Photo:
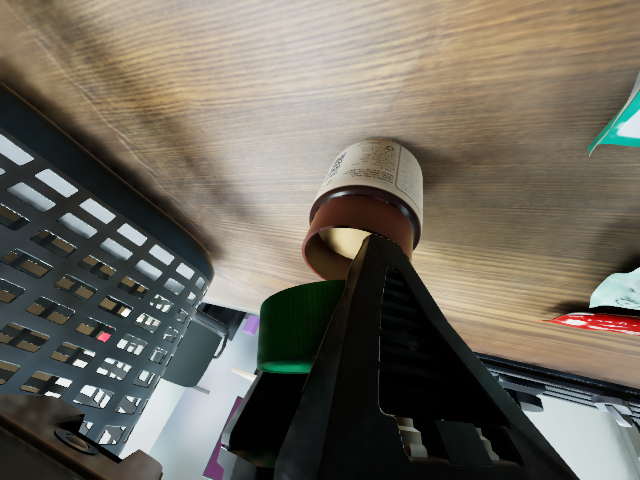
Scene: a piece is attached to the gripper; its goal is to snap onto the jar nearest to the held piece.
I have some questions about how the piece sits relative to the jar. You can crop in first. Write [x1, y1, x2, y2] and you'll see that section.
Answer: [240, 140, 460, 360]
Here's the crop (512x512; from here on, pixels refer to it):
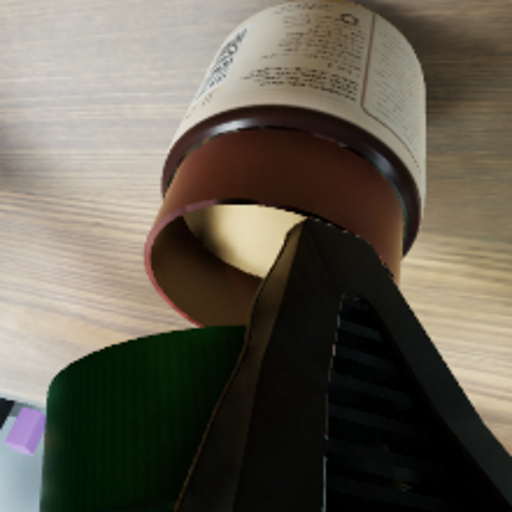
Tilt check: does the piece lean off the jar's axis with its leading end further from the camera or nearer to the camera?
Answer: nearer
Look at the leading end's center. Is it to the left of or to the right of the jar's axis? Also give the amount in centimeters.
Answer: left, 0.43 cm
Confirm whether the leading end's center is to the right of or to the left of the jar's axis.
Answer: left
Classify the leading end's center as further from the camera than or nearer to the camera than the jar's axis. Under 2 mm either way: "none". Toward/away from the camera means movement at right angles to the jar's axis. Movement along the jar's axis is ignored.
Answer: further
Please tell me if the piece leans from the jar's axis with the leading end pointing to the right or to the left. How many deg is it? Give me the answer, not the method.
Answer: left, 20.4°
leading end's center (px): [214, 393]
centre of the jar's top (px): [262, 289]
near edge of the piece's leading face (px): [234, 324]
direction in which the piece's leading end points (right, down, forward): [-0.06, -0.82, 0.57]
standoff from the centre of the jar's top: 2.63 cm
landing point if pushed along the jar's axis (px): [242, 292]
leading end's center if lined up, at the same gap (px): [236, 393]
